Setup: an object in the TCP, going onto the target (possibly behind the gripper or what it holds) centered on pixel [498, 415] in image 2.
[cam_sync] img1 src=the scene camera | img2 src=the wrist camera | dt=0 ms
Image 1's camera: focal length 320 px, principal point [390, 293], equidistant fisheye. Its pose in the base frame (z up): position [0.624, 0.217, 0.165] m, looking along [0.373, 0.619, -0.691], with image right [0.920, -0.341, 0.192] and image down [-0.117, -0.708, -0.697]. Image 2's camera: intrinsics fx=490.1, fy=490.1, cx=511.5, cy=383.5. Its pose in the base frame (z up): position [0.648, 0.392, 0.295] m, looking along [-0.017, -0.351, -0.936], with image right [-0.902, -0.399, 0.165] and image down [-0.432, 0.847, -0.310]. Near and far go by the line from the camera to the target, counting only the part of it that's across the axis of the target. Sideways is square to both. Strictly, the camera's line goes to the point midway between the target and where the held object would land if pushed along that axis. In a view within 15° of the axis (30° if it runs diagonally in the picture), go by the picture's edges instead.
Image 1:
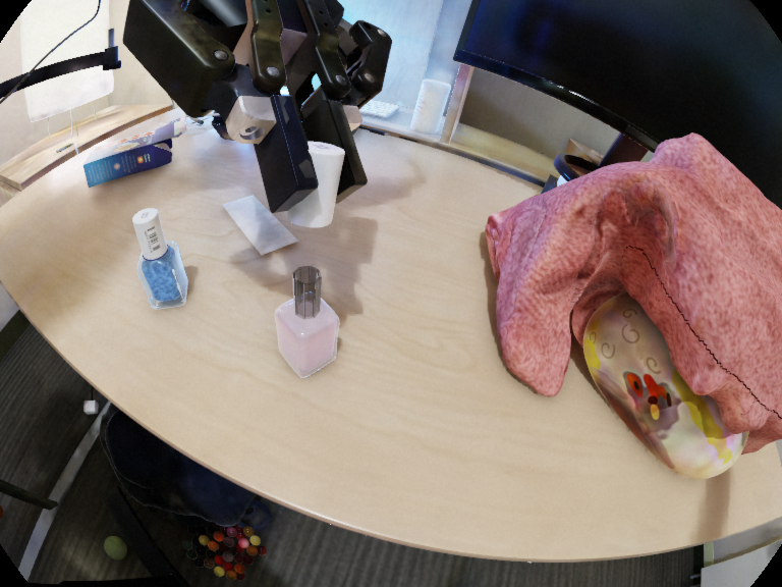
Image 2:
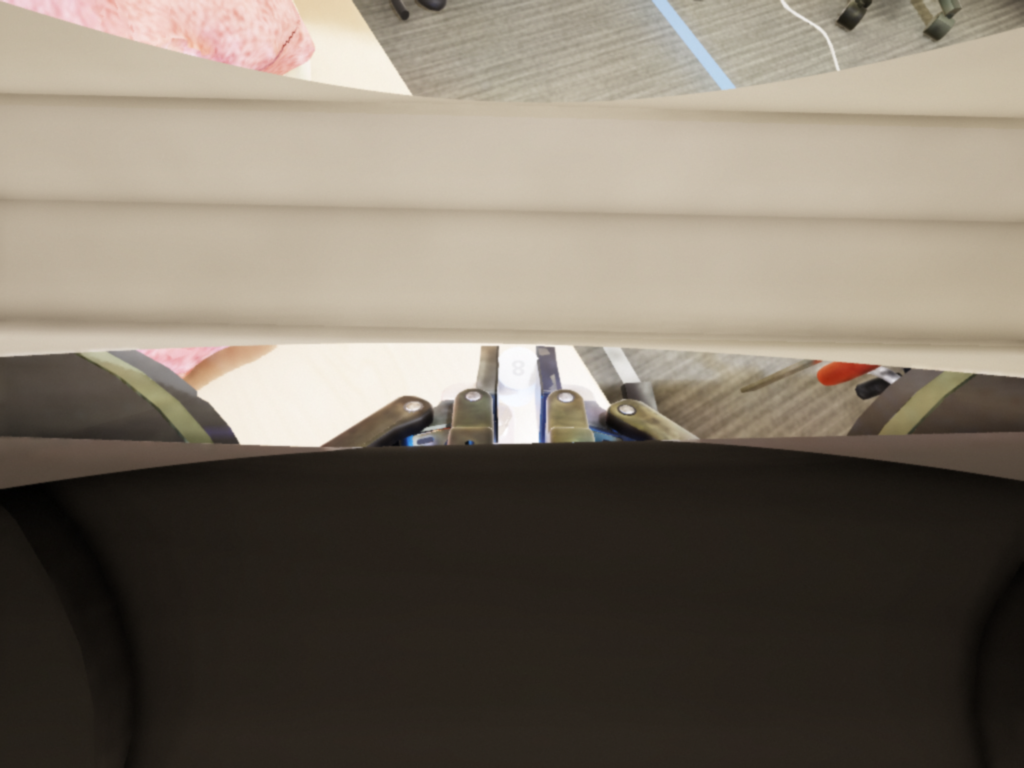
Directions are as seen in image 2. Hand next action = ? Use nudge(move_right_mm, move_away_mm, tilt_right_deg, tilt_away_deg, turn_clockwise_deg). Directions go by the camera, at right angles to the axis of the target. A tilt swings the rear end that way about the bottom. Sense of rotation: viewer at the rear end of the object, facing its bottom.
nudge(-0.5, -4.8, 6, 7, 0)
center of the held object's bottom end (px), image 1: [308, 217]
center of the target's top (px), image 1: [306, 275]
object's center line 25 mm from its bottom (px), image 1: [319, 153]
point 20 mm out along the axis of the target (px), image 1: [307, 239]
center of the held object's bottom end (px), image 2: [516, 386]
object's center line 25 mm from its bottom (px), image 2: [518, 369]
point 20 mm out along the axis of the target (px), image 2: [505, 404]
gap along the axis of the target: 34.1 mm
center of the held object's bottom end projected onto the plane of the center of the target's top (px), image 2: [504, 407]
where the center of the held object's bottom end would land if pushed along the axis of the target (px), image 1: [306, 282]
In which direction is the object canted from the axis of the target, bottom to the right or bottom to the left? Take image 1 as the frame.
left
